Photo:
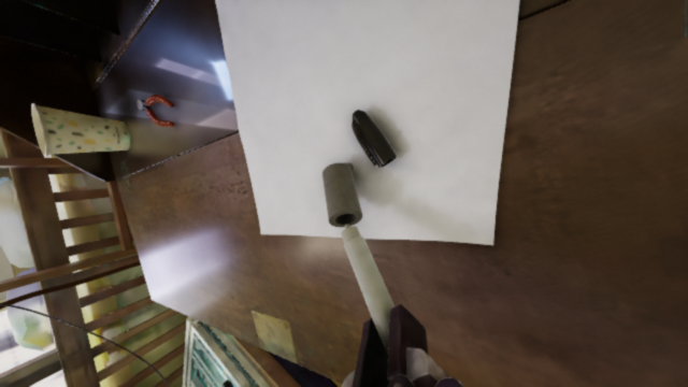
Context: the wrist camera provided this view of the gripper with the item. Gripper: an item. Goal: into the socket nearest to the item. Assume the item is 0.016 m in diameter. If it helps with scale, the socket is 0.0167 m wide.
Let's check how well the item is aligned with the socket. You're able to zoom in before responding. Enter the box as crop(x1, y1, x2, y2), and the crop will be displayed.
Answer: crop(300, 190, 420, 310)
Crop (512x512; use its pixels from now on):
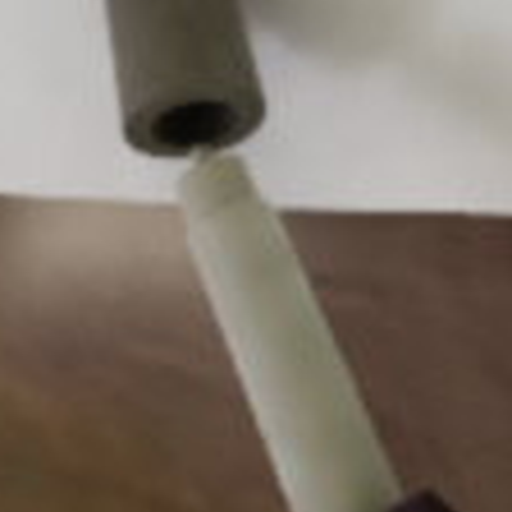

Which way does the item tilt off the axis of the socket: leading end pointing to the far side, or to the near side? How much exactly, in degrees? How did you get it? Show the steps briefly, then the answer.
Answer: If it were straight, the item would be seen about 63° from end-on
It's seen about 63° from end-on
Its back end leans 63 - 63 = 0°
Answer: 0 degrees

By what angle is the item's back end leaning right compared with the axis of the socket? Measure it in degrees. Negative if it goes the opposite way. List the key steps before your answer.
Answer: Leading end at (198, 145)
50 mm back along its center line: (311, 419)
If it were straight, that would be at (254, 438)
The difference has a component of 59.8 px right
At about 6.54 px/mm, that's 59.8 / 6.54 = 9.1 mm
Its back end leans asin(9.1 / 50) = 10° that way, so its leading end points left
Answer: 10

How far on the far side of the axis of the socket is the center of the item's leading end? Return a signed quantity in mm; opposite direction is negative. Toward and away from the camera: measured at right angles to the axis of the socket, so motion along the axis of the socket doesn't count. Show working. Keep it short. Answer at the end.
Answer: Leading end at (198, 145), socket at (195, 124)
Gap along the axis ≈ 3.2 mm
Pushed straight in, it lands at (195, 130)
Its miss has a component of 5.8 px to the far side
Scale that way ≈ 2.54 px/mm
Offset = 5.8 / 2.54 = 2.3 mm
Answer: 2.3

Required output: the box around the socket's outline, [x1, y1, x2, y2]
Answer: [150, 100, 239, 146]

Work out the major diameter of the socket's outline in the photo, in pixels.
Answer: 90 px

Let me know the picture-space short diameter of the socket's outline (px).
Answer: 43 px

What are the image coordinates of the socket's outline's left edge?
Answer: (150, 133)
